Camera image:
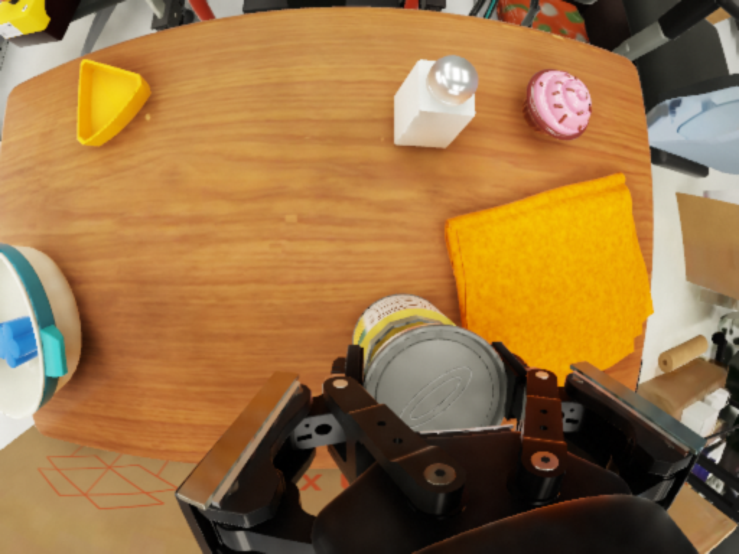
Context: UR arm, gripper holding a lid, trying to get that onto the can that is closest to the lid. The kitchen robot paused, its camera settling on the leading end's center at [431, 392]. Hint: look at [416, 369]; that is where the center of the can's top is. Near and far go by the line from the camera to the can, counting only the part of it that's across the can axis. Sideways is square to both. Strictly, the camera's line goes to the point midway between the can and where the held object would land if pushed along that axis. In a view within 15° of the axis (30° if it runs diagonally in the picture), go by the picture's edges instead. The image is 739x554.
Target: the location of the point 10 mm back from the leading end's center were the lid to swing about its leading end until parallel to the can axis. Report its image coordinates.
[437, 402]
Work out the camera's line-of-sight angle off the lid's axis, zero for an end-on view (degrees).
19
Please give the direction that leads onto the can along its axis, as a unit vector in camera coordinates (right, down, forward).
[-0.08, -0.13, 0.99]
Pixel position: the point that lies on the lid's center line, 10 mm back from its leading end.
[435, 398]
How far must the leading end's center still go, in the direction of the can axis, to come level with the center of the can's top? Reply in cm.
3.01 cm
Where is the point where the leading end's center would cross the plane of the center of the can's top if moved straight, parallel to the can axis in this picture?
[417, 367]
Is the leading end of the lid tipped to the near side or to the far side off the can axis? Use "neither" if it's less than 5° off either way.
Far side
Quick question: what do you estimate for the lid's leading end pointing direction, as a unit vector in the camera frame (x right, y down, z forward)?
[-0.01, 0.05, 1.00]
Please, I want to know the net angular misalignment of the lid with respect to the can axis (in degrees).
12
